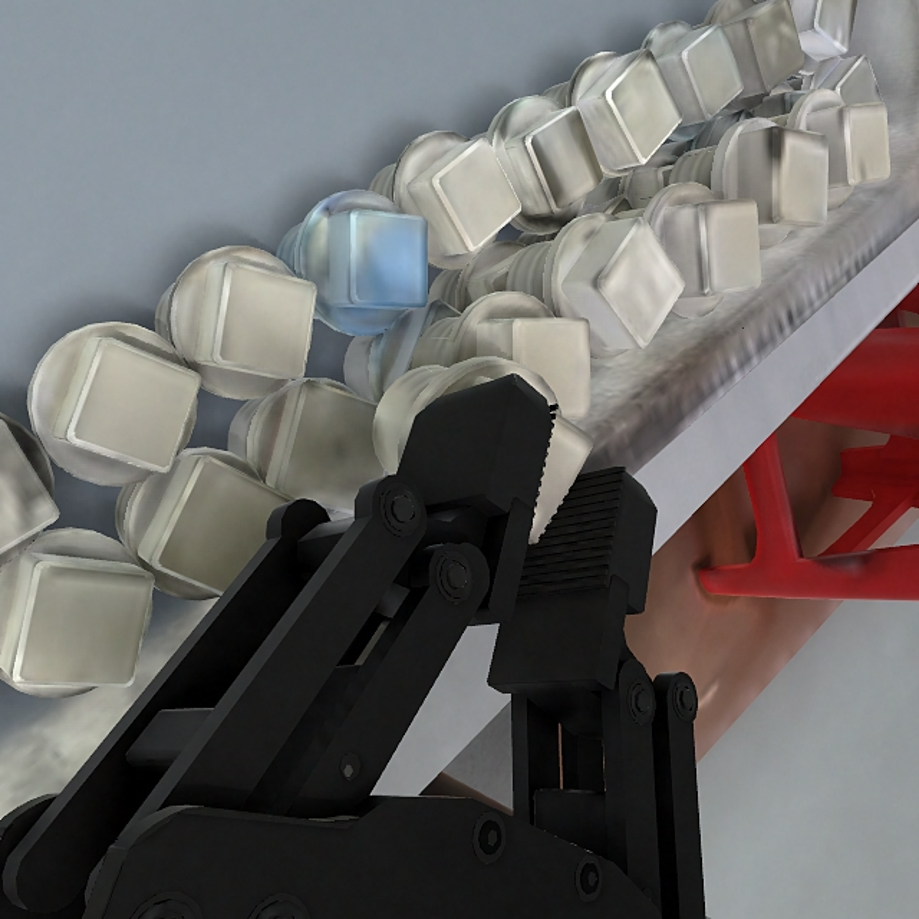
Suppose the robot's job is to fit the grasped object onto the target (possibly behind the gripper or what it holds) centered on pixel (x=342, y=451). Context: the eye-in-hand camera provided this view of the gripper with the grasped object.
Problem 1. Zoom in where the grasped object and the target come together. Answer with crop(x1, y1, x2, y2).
crop(170, 240, 540, 610)
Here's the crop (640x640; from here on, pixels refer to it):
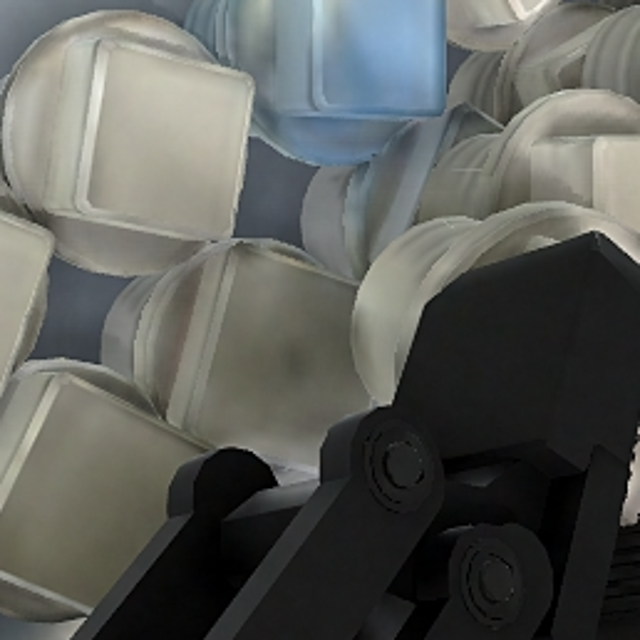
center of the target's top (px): (299, 365)
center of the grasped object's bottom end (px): (439, 319)
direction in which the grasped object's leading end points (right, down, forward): [-0.53, -0.25, 0.81]
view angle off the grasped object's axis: 33.5°
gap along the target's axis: 22 mm
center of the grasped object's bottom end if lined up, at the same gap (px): (421, 380)
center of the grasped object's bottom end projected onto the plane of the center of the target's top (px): (316, 310)
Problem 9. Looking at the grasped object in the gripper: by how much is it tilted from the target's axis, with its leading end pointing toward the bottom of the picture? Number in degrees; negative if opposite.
-10.7
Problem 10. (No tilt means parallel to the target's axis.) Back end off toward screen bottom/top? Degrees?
Toward screen bottom, 10.7°
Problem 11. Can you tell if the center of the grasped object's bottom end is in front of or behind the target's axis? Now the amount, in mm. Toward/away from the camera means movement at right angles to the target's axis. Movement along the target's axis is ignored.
1 mm behind
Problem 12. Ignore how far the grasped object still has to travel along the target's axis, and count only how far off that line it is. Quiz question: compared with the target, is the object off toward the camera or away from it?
Away from it
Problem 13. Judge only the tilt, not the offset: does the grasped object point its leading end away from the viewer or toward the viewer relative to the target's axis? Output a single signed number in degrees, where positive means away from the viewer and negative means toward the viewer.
3.0
